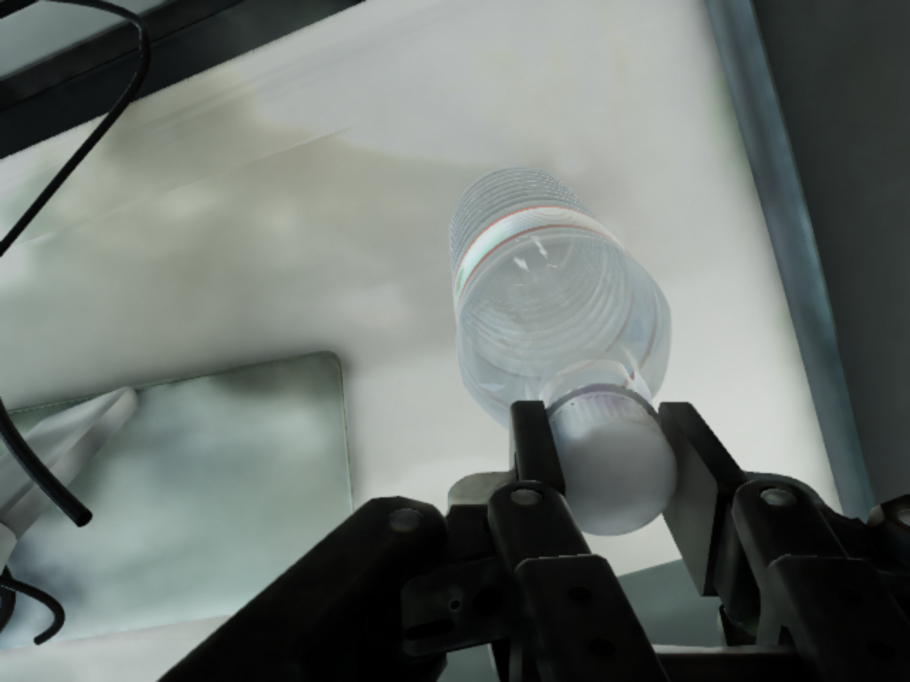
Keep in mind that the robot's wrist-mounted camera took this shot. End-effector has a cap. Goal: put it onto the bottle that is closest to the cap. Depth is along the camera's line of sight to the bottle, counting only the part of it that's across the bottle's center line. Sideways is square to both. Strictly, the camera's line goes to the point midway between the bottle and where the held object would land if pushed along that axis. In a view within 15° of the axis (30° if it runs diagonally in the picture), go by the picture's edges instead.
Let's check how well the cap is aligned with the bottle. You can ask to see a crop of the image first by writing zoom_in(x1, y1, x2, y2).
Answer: zoom_in(480, 320, 700, 540)
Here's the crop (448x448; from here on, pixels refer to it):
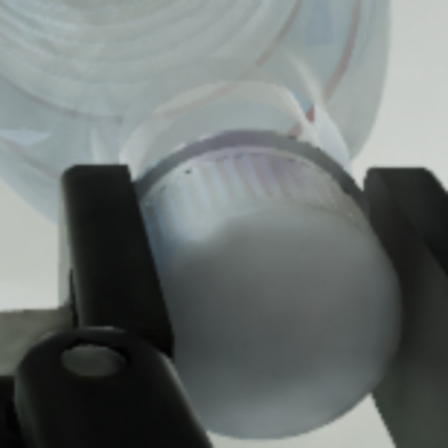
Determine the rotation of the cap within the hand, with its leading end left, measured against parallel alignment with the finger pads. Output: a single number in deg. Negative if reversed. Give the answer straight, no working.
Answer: 0
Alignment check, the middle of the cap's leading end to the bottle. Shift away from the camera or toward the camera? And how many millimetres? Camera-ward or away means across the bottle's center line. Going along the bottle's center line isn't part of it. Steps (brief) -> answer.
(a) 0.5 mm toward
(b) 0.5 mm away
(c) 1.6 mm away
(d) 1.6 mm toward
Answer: Leading end at [239, 250], bottle at [232, 191]
Gap along the axis ≈ 15.5 mm
Pushed straight on, it lands at [212, 185]
Its miss has a component of 12.9 px toward the camera
Scale that way ≈ 8.05 px/mm
Offset = 12.9 / 8.05 = 1.6 mm
Answer: c
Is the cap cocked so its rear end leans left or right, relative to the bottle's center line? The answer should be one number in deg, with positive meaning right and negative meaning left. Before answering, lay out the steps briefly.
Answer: Leading end at [239, 250]
10 mm back along its center line: [257, 296]
If it were straight, that would be at [258, 298]
The difference has a component of 0.6 px left
At about 10.46 px/mm, that's 0.6 / 10.46 = 0.1 mm
Its rear end leans asin(0.1 / 10) = 1° that way, so its leading end points right
Answer: -1
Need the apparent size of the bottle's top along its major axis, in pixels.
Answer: 203
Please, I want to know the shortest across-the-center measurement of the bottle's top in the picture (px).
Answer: 177
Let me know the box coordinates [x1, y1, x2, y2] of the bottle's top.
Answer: [132, 100, 331, 279]
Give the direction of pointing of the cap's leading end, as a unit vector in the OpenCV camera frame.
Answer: [-0.01, -0.32, 0.95]
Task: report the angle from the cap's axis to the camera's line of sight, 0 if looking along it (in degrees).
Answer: 28
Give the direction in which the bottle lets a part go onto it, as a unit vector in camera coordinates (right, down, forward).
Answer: [-0.03, -0.35, 0.94]
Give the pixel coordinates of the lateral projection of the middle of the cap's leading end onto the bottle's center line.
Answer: [260, 257]
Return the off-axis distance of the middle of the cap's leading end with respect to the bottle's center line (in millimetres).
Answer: 2.4
